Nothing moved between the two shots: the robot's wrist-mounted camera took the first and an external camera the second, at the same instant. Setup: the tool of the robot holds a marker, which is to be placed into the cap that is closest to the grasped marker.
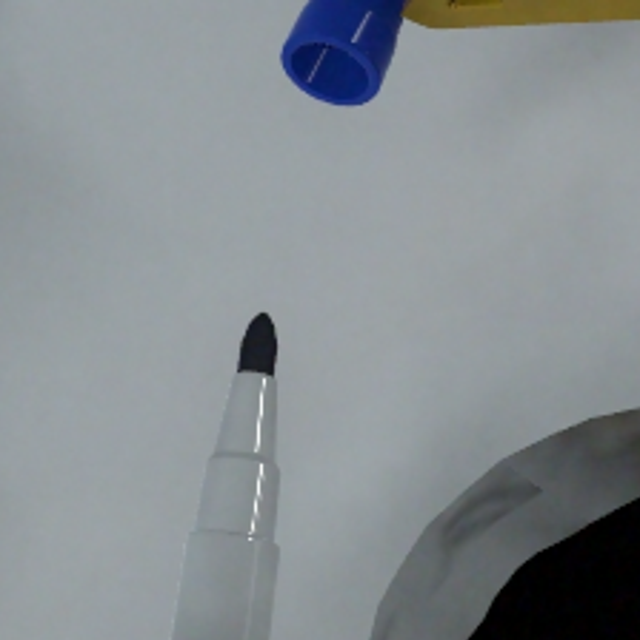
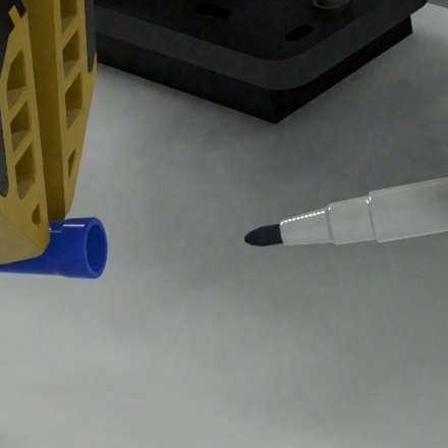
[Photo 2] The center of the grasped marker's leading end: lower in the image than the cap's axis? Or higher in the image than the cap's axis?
Higher

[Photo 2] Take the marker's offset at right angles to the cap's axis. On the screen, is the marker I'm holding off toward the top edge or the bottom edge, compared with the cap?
top

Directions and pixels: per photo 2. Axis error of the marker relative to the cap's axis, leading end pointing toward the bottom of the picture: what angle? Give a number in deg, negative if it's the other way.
9

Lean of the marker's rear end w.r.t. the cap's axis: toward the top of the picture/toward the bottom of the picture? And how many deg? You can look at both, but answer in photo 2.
Up, 9°

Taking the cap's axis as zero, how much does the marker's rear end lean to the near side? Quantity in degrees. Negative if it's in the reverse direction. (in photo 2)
-12

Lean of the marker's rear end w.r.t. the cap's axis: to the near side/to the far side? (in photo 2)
Far side

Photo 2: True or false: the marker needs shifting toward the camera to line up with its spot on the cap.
True

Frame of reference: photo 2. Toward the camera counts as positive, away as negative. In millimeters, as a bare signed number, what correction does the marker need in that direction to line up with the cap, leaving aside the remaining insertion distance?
5.0

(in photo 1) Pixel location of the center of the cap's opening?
(329, 72)

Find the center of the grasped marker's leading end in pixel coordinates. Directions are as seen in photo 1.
(263, 313)

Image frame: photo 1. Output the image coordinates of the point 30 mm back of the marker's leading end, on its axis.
(232, 548)

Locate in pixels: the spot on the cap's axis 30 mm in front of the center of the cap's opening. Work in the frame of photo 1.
(239, 268)

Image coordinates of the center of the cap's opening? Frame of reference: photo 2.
(96, 248)

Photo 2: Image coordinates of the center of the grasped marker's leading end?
(244, 239)

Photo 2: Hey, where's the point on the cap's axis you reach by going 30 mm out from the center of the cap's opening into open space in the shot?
(221, 247)

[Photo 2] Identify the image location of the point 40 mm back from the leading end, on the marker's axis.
(422, 208)

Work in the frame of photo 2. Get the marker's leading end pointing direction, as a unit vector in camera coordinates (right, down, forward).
[-0.97, 0.17, 0.16]

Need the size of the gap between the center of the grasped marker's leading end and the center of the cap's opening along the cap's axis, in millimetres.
33.6 mm

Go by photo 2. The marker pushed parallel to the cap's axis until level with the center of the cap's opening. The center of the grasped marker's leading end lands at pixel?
(104, 240)

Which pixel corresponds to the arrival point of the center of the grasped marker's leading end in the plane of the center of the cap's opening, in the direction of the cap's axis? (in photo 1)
(361, 94)
